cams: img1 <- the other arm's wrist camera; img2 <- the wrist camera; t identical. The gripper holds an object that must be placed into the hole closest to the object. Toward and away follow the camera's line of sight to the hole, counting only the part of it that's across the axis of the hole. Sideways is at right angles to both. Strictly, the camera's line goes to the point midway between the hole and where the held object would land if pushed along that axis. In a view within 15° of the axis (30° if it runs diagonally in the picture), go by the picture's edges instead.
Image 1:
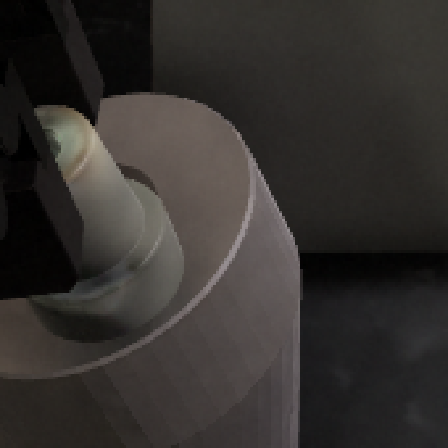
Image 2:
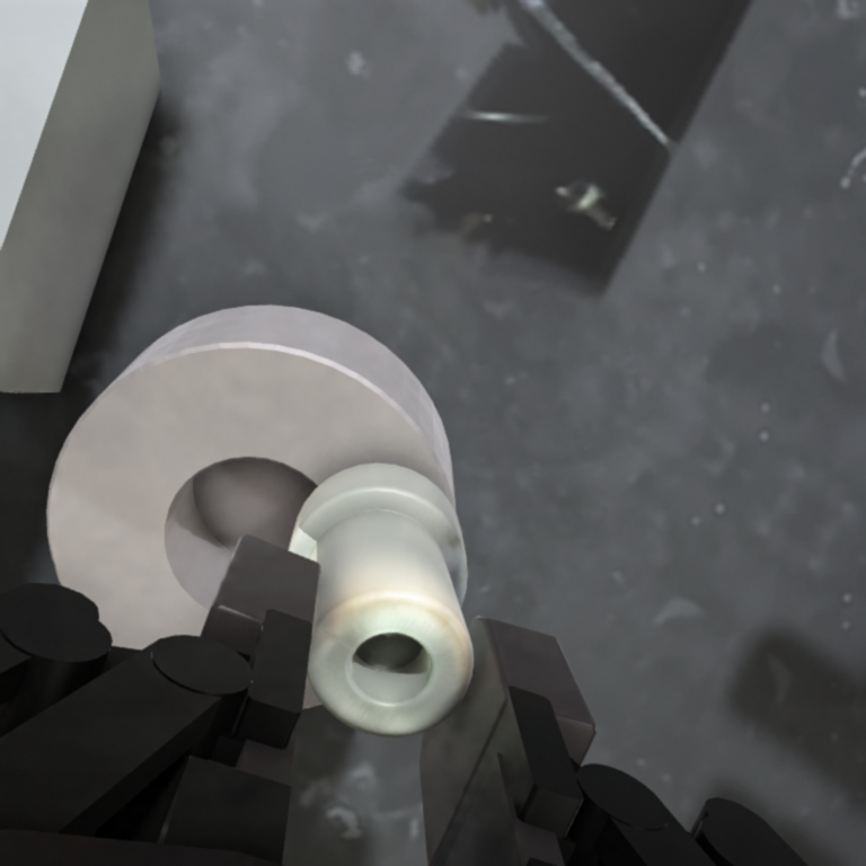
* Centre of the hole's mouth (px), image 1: [82, 224]
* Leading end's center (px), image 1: [107, 280]
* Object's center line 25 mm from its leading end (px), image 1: [50, 144]
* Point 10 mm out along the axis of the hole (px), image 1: [53, 175]
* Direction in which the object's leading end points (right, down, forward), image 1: [0.24, 0.77, 0.59]
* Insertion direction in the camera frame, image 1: [0.35, 0.74, 0.58]
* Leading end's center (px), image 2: [377, 546]
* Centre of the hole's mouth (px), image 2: [252, 542]
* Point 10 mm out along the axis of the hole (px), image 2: [238, 582]
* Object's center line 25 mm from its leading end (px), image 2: [375, 639]
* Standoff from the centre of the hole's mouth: 3 mm
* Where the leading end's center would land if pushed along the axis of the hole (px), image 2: [378, 535]
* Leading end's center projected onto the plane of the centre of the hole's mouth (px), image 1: [116, 295]
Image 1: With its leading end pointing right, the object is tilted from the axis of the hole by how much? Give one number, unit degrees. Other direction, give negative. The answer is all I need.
-6
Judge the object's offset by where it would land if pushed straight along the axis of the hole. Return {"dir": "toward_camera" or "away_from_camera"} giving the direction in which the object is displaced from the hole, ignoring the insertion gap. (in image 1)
{"dir": "toward_camera"}
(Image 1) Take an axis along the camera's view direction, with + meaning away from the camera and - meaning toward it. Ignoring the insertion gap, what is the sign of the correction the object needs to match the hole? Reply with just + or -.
+
